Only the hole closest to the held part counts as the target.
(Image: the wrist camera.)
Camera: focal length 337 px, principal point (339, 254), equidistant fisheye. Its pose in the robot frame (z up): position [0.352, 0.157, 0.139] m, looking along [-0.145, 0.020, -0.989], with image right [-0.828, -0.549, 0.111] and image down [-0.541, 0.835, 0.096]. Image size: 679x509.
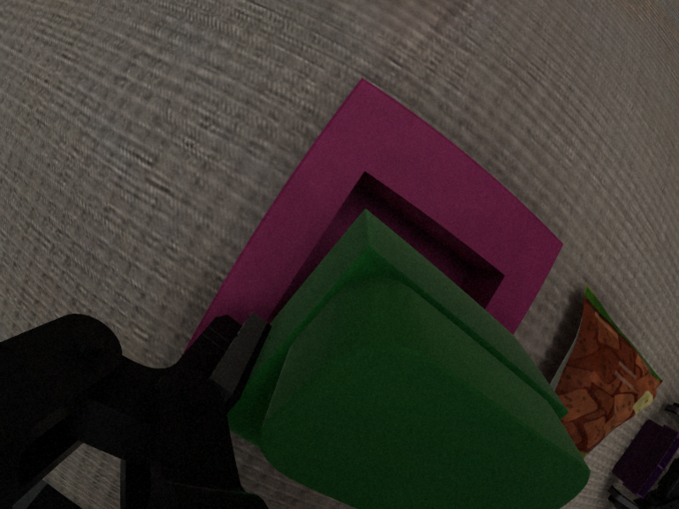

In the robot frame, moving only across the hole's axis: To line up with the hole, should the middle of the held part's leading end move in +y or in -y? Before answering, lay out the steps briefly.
Move right ≈ 6.9 mm, along [-0.83, -0.55, 0.00]
Move down in the image ≈ -11.4 mm, along [-0.55, 0.83, 0.00]
y: 6.9 × -0.55 + -11.4 × 0.83 = -13.3 mm
=> -y

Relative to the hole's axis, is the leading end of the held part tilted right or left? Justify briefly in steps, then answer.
Leading end at (378, 353)
50 mm back along its center line: (386, 493)
If it were straight, that would be at (439, 455)
The difference has a component of 45.2 px left
At about 5.35 px/mm, that's 45.2 / 5.35 = 8.4 mm
Its rear end leans asin(8.4 / 50) = 10° that way, so its leading end points right
=> Right

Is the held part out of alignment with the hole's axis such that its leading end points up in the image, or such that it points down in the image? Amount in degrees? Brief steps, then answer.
Leading end at (378, 353)
50 mm back along its center line: (386, 493)
If it were straight, that would be at (439, 455)
The difference has a component of 36.8 px down in the image
At about 3.84 px/mm, that's 36.8 / 3.84 = 9.6 mm
Its rear end leans asin(9.6 / 50) = 11° that way, so its leading end points up in the image
=> 11° up

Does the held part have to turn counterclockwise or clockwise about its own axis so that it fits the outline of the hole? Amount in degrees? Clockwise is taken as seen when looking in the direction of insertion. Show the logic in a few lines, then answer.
Across its leading end, its midline runs from (316, 409) to (451, 279)
Matched to the hole, that would run from (323, 413) to (444, 274)
So it's rolled about 5° clockwise
=> 5° counterclockwise

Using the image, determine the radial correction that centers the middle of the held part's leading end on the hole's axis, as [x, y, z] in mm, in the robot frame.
[0.5, -13.4, 0.0]

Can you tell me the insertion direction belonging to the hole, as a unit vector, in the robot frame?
[0.00, 0.00, -1.00]

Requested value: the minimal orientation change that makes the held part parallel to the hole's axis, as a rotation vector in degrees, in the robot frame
[15, -2, 0]

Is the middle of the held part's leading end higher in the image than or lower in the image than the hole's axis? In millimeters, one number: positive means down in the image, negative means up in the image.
11.4

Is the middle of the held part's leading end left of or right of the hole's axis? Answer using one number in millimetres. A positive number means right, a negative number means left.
-6.9

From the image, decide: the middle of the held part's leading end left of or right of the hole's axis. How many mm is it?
6.9 mm left

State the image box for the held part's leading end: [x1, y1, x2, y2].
[240, 207, 515, 447]

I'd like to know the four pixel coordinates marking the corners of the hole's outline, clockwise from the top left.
(365, 170), (505, 275), (408, 416), (256, 335)

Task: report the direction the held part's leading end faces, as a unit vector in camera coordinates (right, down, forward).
[0.06, -0.29, 0.96]

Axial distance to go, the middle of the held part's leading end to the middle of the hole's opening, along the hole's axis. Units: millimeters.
12.8 mm

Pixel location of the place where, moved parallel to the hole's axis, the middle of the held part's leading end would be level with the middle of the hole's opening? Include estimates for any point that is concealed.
(370, 339)

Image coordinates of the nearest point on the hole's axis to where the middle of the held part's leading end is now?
(401, 316)

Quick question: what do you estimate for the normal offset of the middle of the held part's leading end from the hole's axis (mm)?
13.4
